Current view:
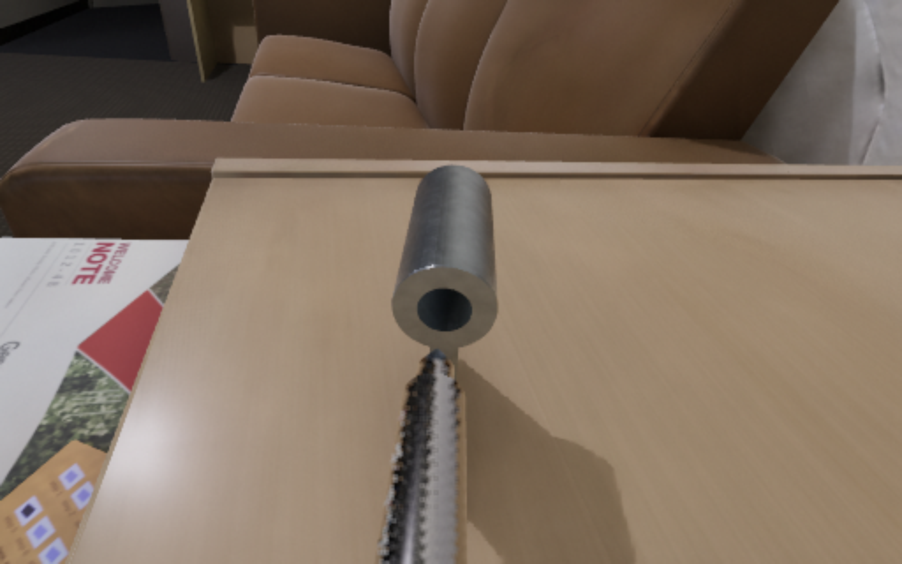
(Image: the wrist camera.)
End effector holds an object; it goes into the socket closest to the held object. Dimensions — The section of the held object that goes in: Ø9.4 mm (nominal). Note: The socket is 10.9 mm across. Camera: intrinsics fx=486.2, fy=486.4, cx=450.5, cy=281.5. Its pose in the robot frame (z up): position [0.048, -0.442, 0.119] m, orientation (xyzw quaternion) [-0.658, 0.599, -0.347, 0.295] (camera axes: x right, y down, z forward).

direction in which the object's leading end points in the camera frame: [0.02, -0.45, 0.89]
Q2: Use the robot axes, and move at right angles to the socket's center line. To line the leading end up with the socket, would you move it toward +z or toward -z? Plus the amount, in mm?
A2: -z, 2.9 mm
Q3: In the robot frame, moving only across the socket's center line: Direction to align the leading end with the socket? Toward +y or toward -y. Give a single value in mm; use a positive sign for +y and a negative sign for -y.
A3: -0.8
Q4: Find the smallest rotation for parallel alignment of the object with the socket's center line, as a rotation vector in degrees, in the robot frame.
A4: [0, -9, 0]
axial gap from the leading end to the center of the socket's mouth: 14.7 mm
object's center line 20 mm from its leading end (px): (430,438)
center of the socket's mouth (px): (444,310)
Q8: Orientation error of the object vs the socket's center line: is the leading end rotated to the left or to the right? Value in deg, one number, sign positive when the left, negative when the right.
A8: +1
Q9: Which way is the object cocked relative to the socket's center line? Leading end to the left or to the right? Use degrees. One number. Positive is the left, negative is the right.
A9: +1
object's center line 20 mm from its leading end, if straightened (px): (427,455)
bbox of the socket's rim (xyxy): [416, 288, 472, 331]
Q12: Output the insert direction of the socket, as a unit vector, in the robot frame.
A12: [1.00, 0.00, 0.00]
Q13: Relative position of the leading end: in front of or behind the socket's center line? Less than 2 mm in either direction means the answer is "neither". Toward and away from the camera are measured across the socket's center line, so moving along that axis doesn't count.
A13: in front
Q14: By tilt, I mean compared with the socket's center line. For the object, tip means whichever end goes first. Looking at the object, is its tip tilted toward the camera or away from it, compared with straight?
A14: away
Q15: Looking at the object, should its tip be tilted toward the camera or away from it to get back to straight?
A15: toward
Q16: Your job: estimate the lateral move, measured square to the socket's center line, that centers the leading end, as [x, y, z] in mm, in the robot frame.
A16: [0.0, -0.8, -2.9]
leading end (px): (437,351)
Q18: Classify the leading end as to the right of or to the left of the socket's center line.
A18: left
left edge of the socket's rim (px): (416,308)
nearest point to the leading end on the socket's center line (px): (440,364)
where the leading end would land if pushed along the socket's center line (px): (441,298)
